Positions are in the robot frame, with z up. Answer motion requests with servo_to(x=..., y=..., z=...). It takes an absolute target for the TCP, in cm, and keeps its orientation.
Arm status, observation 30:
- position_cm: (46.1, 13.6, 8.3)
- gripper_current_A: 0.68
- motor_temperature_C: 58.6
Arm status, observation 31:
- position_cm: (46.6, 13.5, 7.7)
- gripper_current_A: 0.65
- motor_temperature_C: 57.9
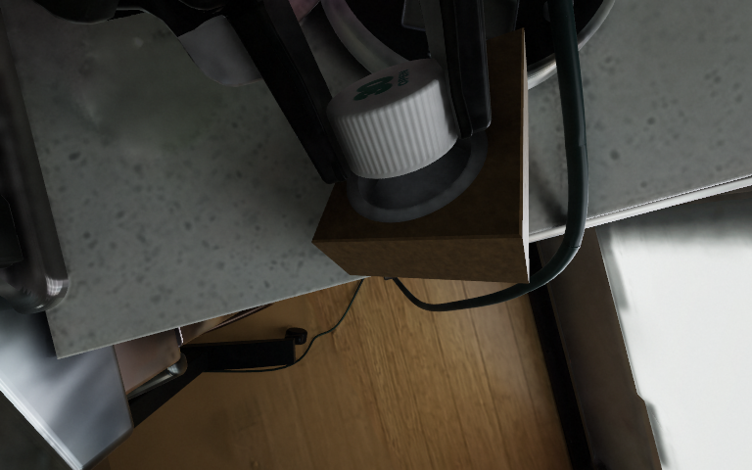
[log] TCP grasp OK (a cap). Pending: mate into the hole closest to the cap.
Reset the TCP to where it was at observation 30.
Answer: servo_to(x=46.1, y=13.6, z=8.3)
